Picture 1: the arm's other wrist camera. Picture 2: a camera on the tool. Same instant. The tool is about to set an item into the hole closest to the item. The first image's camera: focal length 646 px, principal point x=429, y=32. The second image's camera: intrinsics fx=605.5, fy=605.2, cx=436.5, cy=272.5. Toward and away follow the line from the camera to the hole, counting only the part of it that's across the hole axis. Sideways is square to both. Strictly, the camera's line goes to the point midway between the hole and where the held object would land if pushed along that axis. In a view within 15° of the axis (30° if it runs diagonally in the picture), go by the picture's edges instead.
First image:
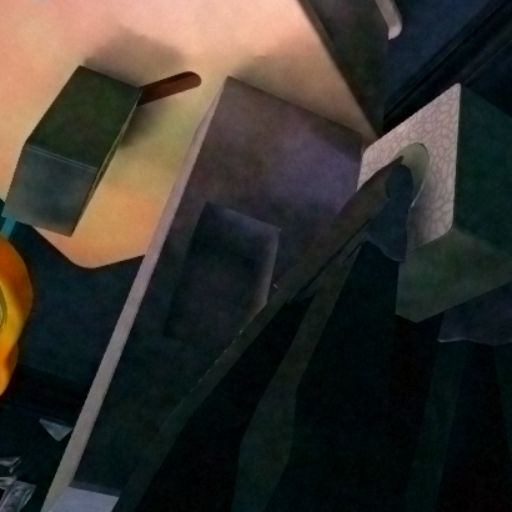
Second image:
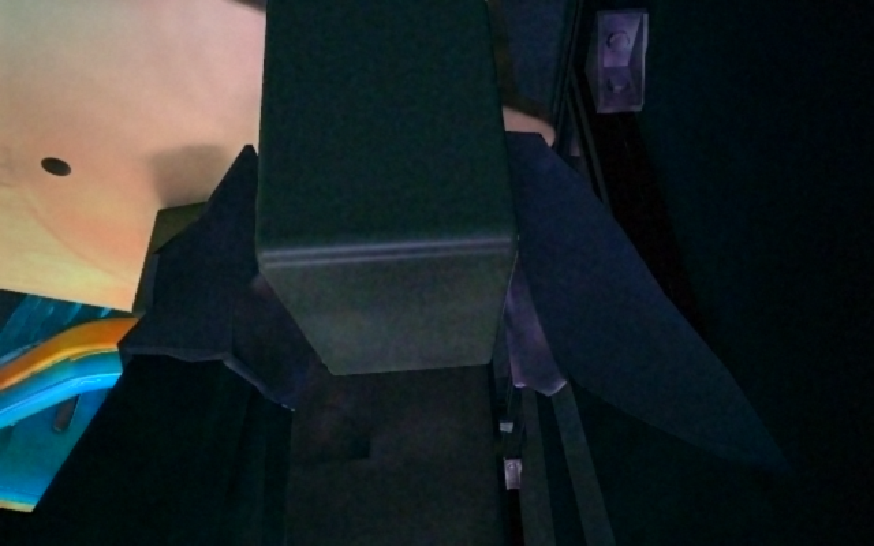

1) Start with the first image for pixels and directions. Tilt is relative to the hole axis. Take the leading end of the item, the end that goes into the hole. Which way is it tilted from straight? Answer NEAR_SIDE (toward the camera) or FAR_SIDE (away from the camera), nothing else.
FAR_SIDE
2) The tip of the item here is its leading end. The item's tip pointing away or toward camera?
away
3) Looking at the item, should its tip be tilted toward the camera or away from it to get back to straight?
toward
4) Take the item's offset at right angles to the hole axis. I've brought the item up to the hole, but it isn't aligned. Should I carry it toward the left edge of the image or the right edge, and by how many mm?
The left edge, 24 mm
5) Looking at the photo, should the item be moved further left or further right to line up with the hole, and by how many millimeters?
Further left, 24 mm
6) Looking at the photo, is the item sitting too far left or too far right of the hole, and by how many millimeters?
Too far right, 24 mm
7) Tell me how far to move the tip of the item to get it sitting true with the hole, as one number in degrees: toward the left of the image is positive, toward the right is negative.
-12°
